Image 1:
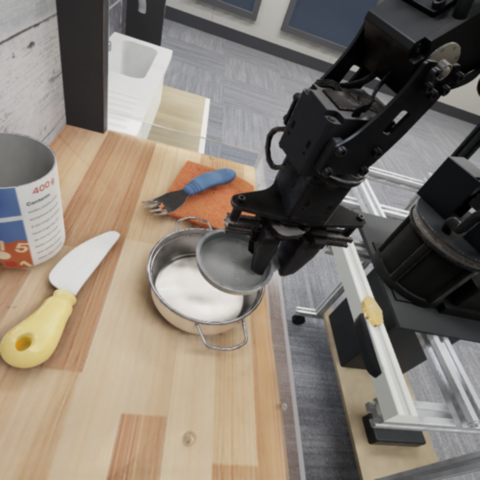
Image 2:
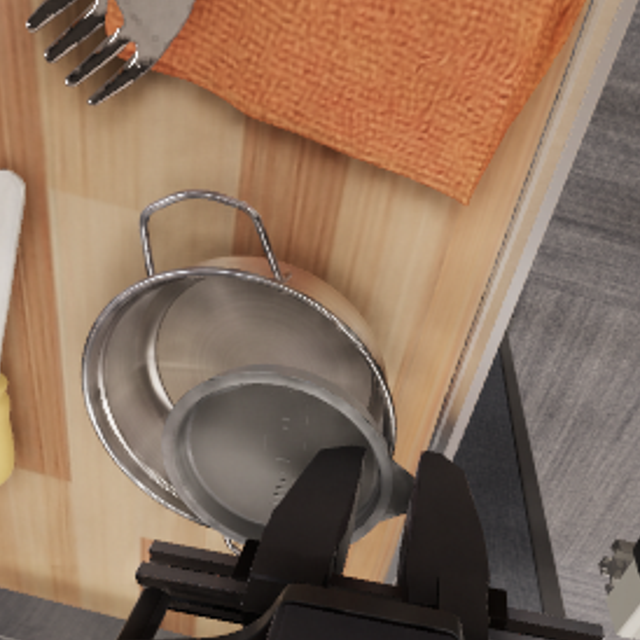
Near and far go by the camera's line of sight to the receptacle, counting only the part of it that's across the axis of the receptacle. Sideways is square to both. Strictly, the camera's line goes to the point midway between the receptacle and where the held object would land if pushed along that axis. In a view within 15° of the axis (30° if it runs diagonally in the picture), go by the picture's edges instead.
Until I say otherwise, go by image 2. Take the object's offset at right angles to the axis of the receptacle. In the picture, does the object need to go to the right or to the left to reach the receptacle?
It needs to go to the left.

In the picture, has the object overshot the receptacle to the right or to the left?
It has overshot to the right.
